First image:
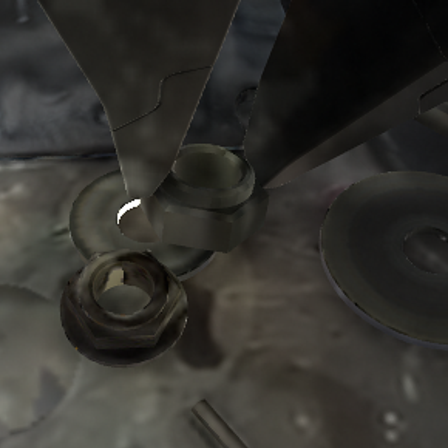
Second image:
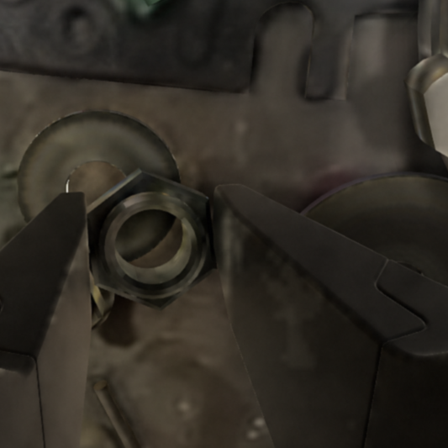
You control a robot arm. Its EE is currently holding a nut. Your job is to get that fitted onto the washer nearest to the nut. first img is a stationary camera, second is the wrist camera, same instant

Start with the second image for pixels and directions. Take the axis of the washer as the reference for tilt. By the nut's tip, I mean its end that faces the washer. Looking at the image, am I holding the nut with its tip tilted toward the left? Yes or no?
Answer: Yes
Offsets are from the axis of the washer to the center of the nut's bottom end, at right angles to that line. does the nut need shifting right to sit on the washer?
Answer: no
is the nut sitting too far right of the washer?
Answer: yes
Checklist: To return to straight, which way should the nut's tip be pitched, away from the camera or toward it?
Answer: The tip should be pitched 11.8° toward the camera.
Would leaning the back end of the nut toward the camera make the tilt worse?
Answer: Yes
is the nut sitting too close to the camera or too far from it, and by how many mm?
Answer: too far from the camera, 4.3 mm
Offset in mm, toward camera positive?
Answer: -4.3 mm
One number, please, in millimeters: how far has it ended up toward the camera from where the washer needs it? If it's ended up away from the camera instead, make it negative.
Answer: -4.3 mm
